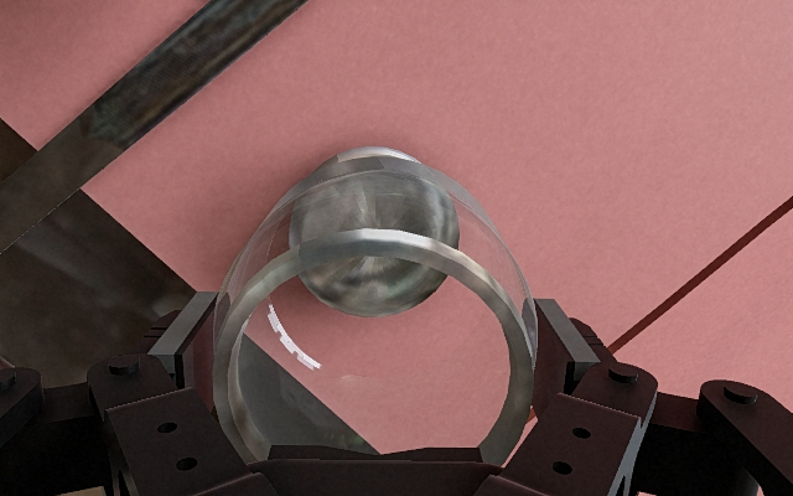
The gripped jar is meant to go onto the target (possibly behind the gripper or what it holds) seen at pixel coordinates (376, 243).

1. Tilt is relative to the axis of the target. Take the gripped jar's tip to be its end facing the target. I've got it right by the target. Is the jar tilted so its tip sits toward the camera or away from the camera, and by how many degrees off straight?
Tip away from the camera, 2°

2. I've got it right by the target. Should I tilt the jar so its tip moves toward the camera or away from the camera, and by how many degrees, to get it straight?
Tip toward the camera, 2°

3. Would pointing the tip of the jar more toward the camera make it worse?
No

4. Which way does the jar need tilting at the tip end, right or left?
Left

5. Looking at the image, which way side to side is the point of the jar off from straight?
Right

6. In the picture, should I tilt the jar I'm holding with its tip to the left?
Yes

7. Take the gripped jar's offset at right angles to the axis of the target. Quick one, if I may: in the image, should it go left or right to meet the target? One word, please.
right

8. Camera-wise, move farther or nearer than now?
Farther
